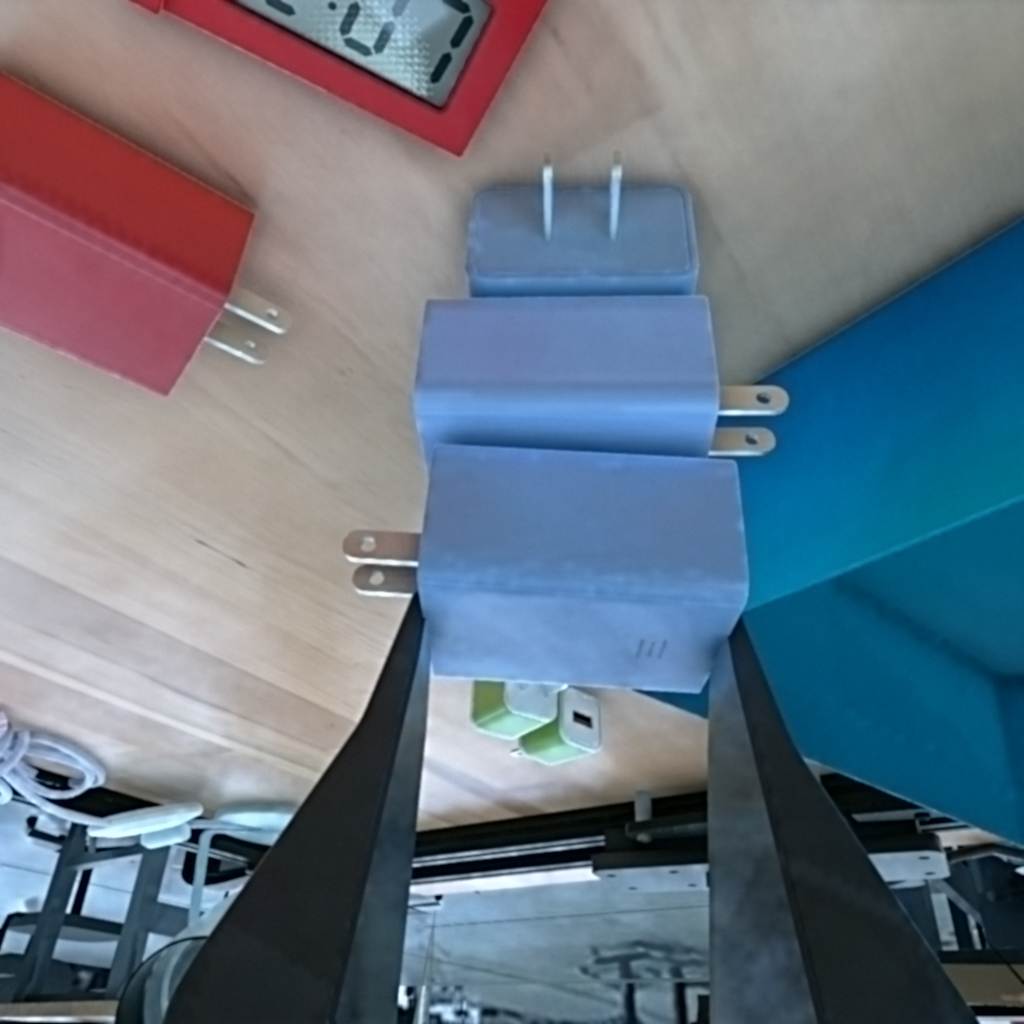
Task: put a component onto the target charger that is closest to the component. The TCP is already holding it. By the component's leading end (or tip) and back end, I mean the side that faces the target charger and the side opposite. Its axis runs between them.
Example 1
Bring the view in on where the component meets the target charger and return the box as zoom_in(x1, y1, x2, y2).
zoom_in(290, 170, 860, 740)
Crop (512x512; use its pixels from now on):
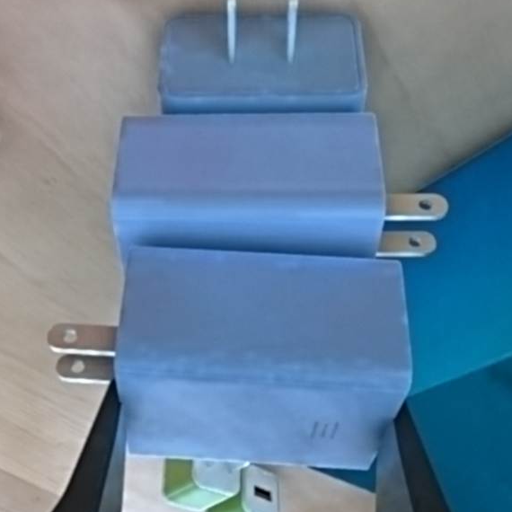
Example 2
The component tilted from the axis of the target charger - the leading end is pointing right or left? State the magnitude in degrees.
right, 1°
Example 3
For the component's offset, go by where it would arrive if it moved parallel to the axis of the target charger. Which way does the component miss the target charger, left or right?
right
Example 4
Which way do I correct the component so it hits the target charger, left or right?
left
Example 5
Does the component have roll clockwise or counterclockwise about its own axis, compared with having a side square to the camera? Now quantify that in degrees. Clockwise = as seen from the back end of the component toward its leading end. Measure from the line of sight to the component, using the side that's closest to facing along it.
clockwise, 4°
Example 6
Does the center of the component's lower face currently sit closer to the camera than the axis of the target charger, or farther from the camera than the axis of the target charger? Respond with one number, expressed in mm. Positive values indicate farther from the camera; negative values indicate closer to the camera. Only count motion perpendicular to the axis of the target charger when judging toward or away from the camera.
7
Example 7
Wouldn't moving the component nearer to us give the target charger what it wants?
Yes
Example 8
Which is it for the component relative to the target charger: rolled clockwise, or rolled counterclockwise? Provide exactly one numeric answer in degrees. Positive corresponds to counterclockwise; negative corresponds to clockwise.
-4
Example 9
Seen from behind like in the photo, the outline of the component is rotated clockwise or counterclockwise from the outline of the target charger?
clockwise
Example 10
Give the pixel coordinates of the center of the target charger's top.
(246,277)
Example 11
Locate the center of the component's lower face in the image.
(256,307)
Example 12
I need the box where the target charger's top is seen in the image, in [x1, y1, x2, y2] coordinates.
[108, 212, 387, 330]
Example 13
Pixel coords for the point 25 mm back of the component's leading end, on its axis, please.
(254,409)
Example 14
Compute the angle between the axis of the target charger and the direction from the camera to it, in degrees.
54°
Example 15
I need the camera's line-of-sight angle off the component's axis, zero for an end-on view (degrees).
56°
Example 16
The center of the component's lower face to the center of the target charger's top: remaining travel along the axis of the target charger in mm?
3 mm
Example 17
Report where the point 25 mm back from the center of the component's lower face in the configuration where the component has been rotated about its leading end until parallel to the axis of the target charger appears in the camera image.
(256,408)
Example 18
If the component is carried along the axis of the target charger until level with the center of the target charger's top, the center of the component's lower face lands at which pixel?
(256,296)
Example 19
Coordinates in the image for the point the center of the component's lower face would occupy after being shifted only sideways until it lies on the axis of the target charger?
(246,287)
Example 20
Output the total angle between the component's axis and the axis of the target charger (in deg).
1°
